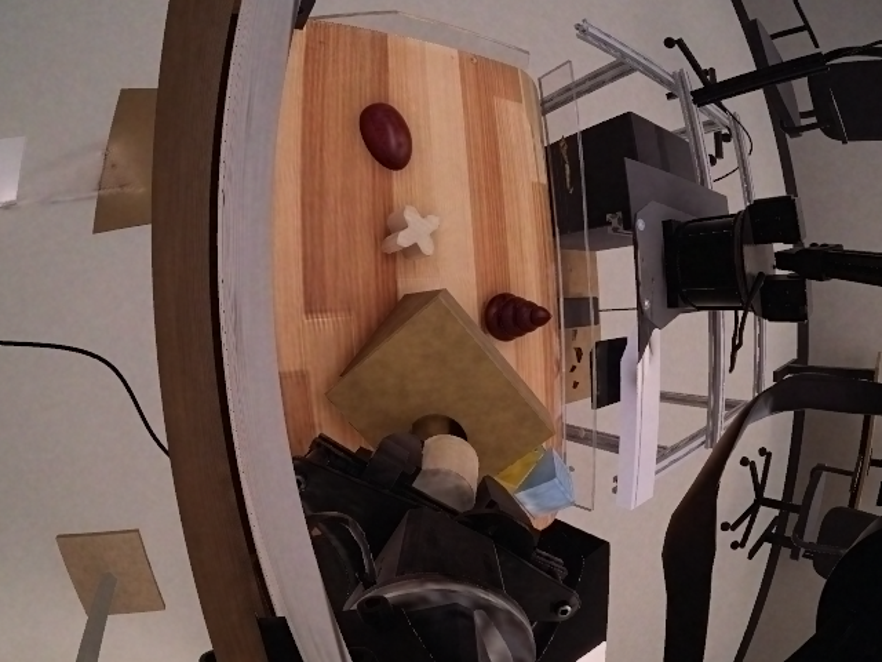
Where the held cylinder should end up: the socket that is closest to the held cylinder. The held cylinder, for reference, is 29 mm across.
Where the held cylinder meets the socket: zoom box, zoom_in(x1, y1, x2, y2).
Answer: zoom_in(340, 370, 510, 540)
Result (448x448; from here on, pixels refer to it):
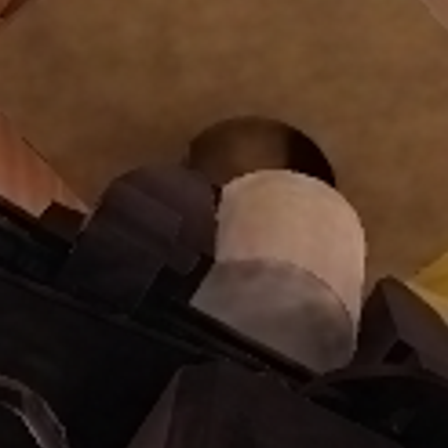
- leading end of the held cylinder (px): [280, 242]
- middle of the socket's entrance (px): [255, 190]
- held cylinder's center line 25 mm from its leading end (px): [262, 321]
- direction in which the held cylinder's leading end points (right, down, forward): [0.12, -0.21, 0.97]
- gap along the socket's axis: 20.9 mm
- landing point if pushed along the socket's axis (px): [292, 189]
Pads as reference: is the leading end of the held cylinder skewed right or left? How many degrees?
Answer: 0°
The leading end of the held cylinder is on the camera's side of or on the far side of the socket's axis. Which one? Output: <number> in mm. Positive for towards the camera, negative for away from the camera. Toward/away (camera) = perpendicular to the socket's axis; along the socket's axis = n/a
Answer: 2.1
